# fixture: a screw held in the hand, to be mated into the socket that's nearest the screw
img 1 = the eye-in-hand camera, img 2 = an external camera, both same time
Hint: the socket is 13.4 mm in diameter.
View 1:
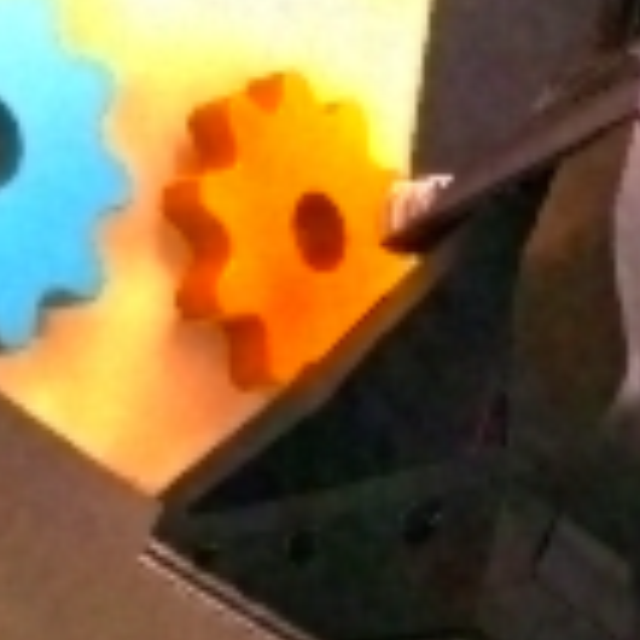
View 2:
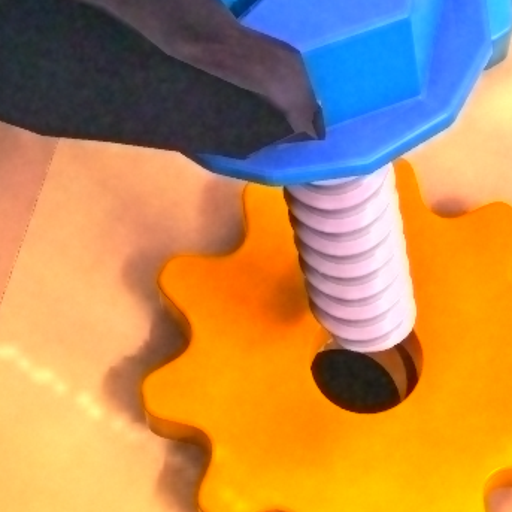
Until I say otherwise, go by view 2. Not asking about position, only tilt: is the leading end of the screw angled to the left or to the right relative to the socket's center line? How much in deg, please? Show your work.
Leading end at (369, 316)
50 mm back along its center line: (312, 18)
If it were straight, that would be at (390, 141)
The difference has a component of 94.3 px to the left
At about 10.87 px/mm, that's 94.3 / 10.87 = 8.7 mm
Its rear end leans asin(8.7 / 50) = 10° that way, so its leading end points to the right
Answer: 10° right
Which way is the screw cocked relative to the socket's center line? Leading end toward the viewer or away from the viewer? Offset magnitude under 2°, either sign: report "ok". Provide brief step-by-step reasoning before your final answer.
Leading end at (369, 316)
50 mm back along its center line: (312, 18)
If it were straight, that would be at (390, 141)
The difference has a component of 123.7 px away from the viewer
At about 9.96 px/mm, that's 123.7 / 9.96 = 12.4 mm
Its rear end leans asin(12.4 / 50) = 14° that way, so its leading end points toward the viewer
Answer: Toward
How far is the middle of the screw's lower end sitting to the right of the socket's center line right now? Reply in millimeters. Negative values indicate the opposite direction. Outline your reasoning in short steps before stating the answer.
Leading end at (369, 316), socket at (366, 359)
Gap along the axis ≈ 16.1 mm
Pushed straight in, it lands at (364, 358)
Its miss has a component of 2.0 px to the left
Scale that way ≈ 8.34 px/mm
Offset = 2.0 / 8.34 = 0.2 mm
Answer: -0.2
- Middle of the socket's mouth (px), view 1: (320, 232)
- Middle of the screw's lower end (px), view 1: (399, 216)
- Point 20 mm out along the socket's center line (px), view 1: (419, 210)
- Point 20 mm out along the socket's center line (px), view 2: (372, 305)
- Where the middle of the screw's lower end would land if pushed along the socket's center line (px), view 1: (320, 233)
